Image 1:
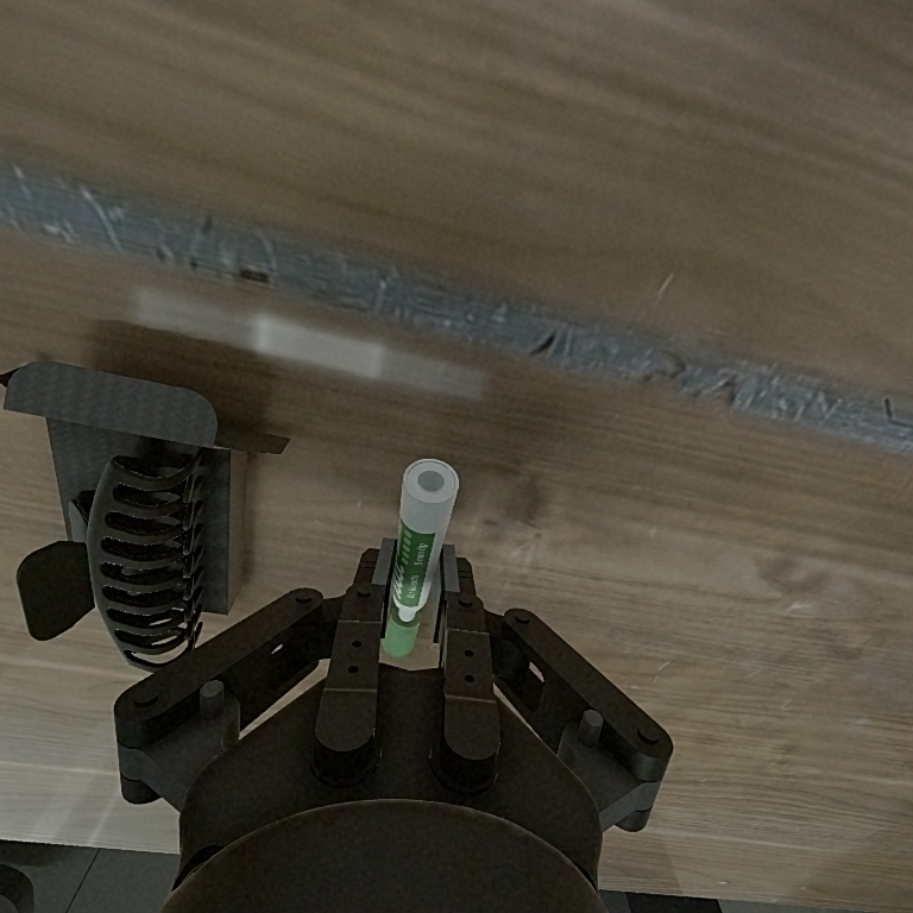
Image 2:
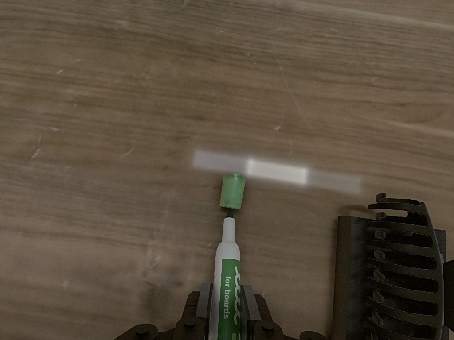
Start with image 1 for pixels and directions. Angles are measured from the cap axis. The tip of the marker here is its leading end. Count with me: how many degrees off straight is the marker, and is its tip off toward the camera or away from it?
21 degrees, away from the camera.
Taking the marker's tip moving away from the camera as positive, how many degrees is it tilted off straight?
21°
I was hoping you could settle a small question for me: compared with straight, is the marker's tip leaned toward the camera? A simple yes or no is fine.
No
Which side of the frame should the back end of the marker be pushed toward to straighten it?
Right
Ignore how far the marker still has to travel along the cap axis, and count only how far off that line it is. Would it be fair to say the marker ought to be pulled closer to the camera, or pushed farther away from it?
pushed
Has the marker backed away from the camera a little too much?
No
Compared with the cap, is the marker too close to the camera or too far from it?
Too close
